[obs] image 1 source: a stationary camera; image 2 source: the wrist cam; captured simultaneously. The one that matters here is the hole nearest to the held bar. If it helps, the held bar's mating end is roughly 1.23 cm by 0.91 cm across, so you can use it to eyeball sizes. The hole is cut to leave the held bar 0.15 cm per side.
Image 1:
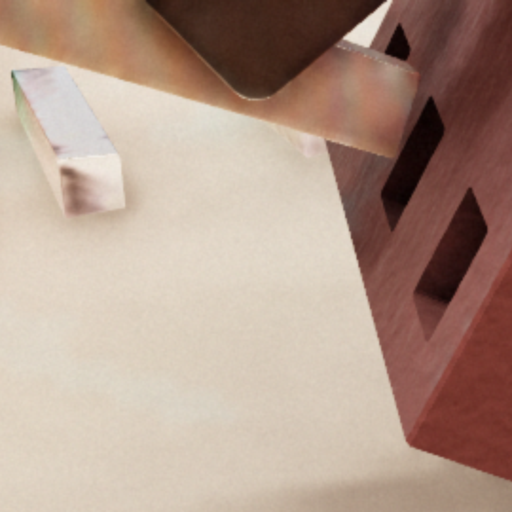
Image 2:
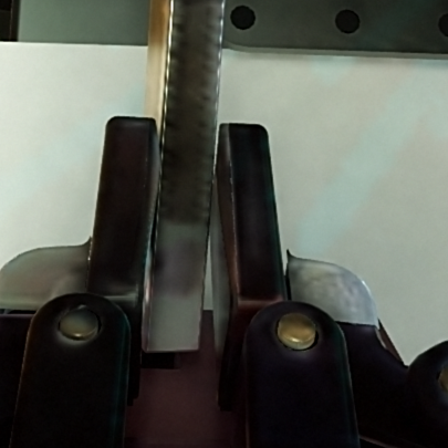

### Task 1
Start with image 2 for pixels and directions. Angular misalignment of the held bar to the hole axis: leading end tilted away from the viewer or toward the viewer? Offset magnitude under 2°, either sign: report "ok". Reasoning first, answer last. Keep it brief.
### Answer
If it were straight, the held bar would be seen about 65° from end-on
It's seen about 70° from end-on
Its rear end leans 70 - 65 = 5° away from the viewer, so its leading end points toward the viewer
So: Toward
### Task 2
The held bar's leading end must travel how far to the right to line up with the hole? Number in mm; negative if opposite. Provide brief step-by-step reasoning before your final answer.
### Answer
Leading end at (163, 342), hole at (142, 346)
Gap along the axis ≈ 3.3 mm
Pushed straight in, it lands at (162, 361)
Its miss has a component of 21.3 px to the right
Scale that way ≈ 6.13 px/mm
Offset = 21.3 / 6.13 = 3.5 mm
So: -3.5
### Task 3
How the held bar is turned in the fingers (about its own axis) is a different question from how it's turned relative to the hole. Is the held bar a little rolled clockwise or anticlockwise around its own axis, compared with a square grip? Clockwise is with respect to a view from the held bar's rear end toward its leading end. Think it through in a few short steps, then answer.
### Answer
Across its leading end, its midline runs from (136, 343) to (191, 340)
Square in the fingers, that would run from (135, 340) to (192, 343)
So it's rolled about 14° anticlockwise
So: Anticlockwise
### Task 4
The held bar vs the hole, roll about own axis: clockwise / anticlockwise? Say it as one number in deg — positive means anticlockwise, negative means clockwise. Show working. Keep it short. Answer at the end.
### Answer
Across its leading end, its midline runs from (136, 343) to (191, 340)
Matched to the hole, that would run from (135, 341) to (192, 342)
So it's rolled about 11° anticlockwise
So: 11
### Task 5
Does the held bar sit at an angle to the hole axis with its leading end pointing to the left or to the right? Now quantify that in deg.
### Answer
0°
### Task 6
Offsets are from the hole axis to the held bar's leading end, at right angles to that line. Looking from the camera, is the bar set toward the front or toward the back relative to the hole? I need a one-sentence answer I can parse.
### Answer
It is set toward the front.
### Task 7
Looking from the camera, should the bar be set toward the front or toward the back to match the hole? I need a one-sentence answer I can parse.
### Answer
It should be set toward the back.
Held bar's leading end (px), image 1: (402, 110)
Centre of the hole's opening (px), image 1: (411, 163)
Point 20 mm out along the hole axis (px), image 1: (268, 105)
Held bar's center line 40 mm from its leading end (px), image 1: (96, 14)
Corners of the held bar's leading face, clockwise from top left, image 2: (128, 330), (182, 328), (200, 353), (144, 356)
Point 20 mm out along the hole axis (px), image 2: (150, 229)
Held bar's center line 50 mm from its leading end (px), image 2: (184, 32)
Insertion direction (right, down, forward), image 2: [-0.08, 0.99, 0.11]
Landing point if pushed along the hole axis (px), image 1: (425, 120)
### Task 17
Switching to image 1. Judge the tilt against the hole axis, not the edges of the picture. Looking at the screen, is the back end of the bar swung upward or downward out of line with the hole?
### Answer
downward
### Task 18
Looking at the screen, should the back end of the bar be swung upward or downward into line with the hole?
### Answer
upward
